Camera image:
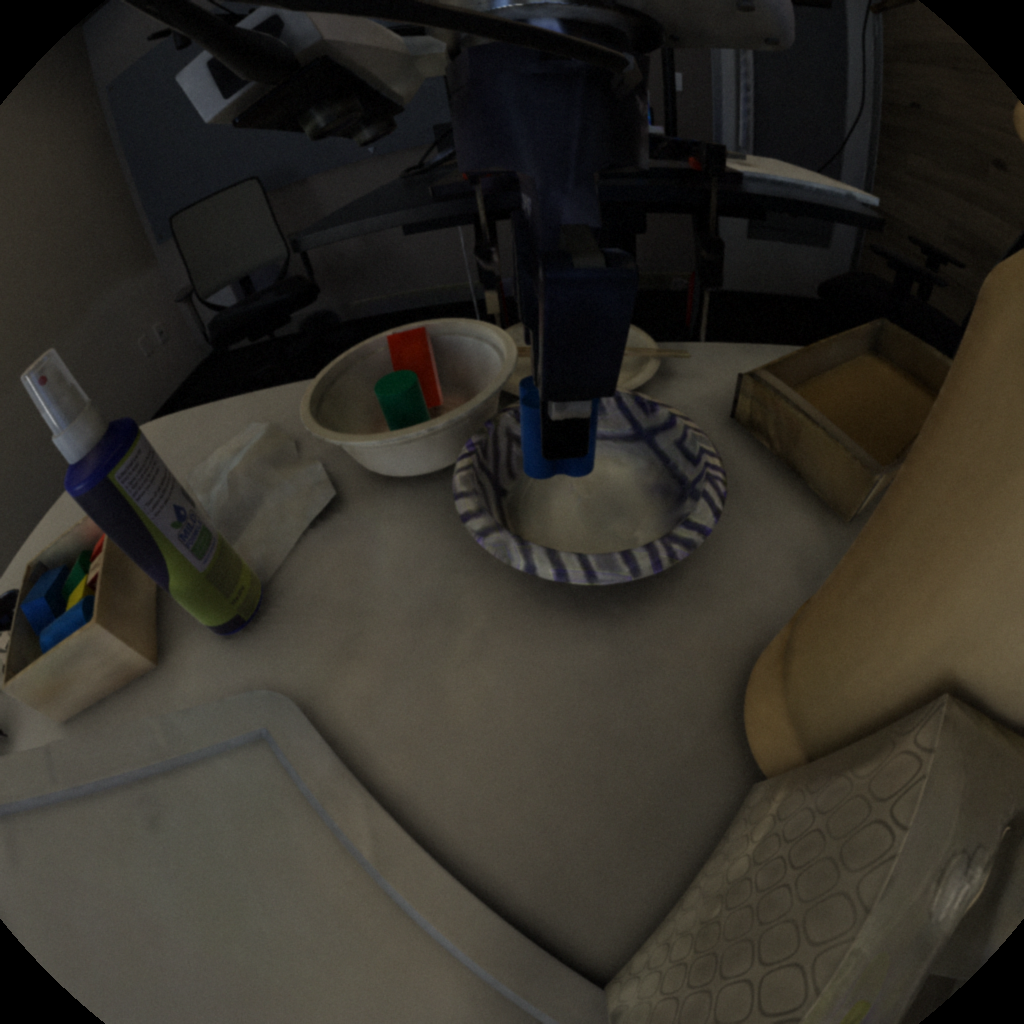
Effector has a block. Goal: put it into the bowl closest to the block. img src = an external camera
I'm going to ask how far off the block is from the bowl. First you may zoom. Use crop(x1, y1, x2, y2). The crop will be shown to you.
crop(310, 230, 790, 710)
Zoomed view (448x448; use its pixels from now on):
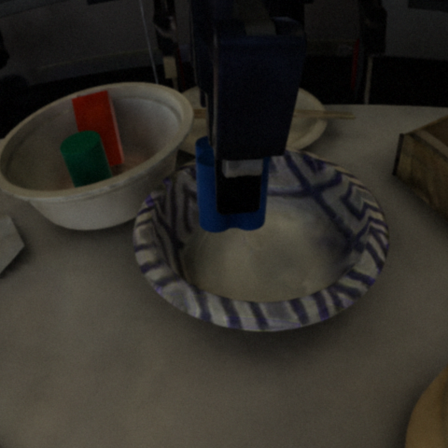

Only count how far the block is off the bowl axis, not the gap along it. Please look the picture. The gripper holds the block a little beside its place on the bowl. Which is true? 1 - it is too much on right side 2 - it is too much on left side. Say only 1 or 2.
2

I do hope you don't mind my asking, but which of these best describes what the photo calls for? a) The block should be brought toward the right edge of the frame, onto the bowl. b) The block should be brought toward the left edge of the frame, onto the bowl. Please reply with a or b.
a

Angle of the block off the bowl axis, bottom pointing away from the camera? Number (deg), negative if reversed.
-6.8

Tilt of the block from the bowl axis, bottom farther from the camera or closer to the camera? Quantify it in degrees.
closer, 6.8°

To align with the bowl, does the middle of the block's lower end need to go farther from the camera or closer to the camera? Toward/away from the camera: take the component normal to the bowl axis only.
farther

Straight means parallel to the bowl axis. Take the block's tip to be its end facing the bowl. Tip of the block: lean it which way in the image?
Right

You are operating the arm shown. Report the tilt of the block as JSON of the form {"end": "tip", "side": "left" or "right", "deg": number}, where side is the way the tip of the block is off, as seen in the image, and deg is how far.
{"end": "tip", "side": "left", "deg": 3.8}

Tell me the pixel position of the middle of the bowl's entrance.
(261, 211)

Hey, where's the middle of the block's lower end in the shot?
(230, 211)

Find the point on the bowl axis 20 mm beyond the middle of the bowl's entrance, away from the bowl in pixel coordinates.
(261, 185)

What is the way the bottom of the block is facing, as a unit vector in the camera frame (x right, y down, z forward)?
[0.05, 0.73, 0.68]

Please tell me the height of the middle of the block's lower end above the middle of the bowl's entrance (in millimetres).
5.3 mm

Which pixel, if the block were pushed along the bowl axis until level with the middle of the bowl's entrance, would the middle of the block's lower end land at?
(230, 218)
